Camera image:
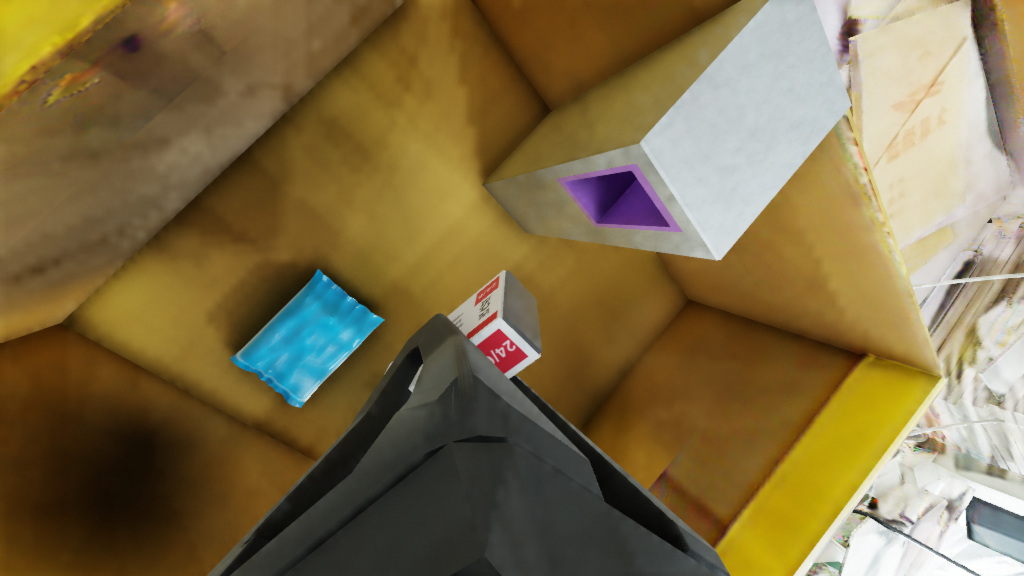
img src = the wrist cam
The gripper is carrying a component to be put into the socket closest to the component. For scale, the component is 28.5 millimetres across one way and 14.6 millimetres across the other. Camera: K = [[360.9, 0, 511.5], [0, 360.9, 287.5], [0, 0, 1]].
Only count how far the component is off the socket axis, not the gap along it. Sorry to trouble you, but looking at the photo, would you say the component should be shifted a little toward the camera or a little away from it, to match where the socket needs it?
toward
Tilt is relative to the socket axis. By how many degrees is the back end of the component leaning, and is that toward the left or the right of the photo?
9.7°, toward the left.
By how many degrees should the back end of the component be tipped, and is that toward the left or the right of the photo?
9.7°, toward the right.
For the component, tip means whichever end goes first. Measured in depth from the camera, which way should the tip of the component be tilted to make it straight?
Away from the camera
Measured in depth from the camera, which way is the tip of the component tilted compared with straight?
Toward the camera
